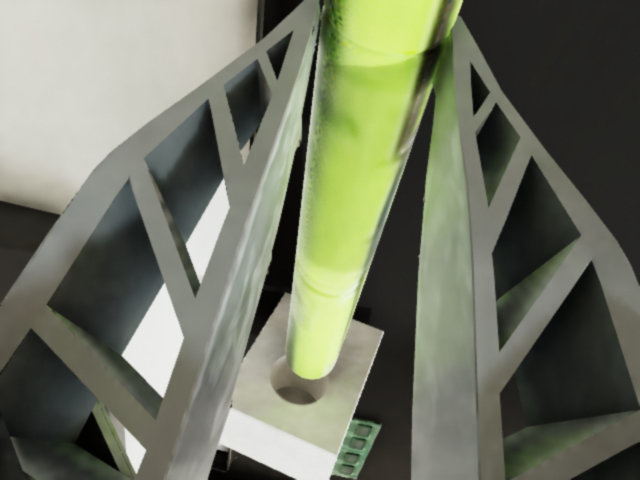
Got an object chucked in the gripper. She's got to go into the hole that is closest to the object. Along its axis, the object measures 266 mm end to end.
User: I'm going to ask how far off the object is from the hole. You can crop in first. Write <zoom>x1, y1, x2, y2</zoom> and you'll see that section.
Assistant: <zoom>100, 140, 440, 480</zoom>
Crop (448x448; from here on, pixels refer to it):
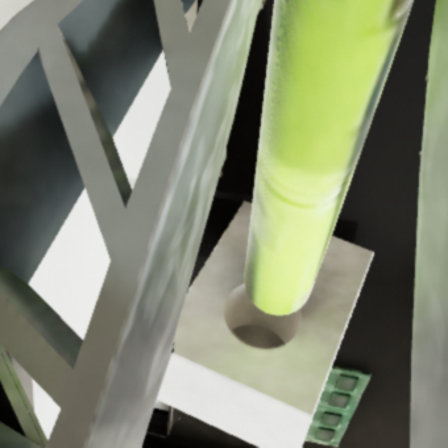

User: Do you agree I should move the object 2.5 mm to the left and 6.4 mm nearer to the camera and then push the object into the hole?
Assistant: Not yet. Tilt the object's rear end 15° further from the camera, pivoting on its leading end. Then make that move, and push it straight in.
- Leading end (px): (278,283)
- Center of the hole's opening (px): (262,313)
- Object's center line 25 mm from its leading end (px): (287,247)
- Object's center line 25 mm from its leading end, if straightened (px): (292,225)
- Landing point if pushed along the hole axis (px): (275,296)
